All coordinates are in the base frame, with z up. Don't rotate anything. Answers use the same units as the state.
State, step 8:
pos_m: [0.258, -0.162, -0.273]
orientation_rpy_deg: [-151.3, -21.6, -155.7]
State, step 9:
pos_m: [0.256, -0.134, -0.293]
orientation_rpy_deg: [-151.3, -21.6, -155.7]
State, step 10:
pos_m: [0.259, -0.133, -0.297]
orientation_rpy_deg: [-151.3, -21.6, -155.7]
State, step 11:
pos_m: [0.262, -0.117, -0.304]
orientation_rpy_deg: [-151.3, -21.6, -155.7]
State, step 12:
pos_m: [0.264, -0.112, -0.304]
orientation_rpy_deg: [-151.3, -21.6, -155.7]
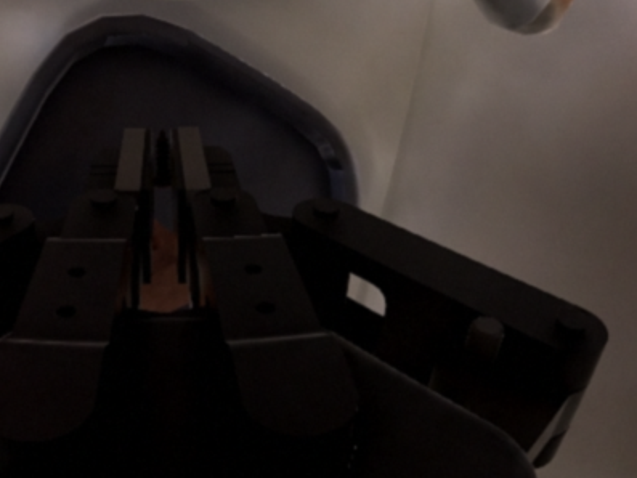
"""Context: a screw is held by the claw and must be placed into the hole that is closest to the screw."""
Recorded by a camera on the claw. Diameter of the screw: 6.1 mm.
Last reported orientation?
[-151.3, -21.6, -155.7]
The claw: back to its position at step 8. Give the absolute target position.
[0.258, -0.162, -0.273]
